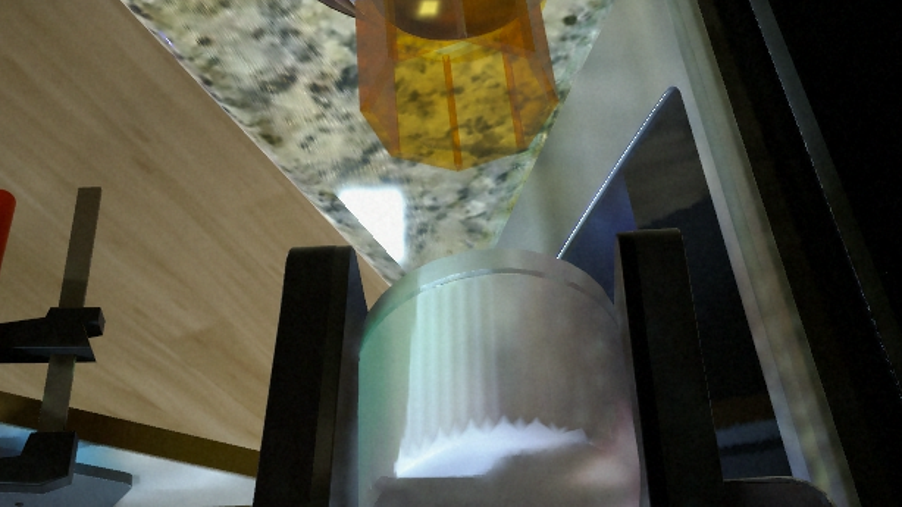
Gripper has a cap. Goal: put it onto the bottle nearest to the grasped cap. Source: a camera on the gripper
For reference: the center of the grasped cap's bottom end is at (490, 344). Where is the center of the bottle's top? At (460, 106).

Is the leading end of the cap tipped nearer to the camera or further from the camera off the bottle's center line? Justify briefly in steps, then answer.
Leading end at (490, 344)
20 mm back along its center line: (506, 487)
If it were straight, that would be at (511, 503)
The difference has a component of 14.5 px nearer to the camera
At about 4.16 px/mm, that's 14.5 / 4.16 = 3.5 mm
Its tail end leans asin(3.5 / 20) = 10° that way, so its leading end points further from the camera
Answer: further
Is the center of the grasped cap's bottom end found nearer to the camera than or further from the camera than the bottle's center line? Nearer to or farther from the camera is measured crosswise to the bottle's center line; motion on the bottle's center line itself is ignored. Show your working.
Leading end at (490, 344), bottle at (460, 106)
Gap along the axis ≈ 32.7 mm
Pushed straight on, it lands at (463, 136)
Its miss has a component of 30.1 px further from the camera
Scale that way ≈ 5.16 px/mm
Offset = 30.1 / 5.16 = 5.8 mm
Answer: further
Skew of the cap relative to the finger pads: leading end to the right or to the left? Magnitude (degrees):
left, 4°
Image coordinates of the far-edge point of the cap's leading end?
(500, 426)
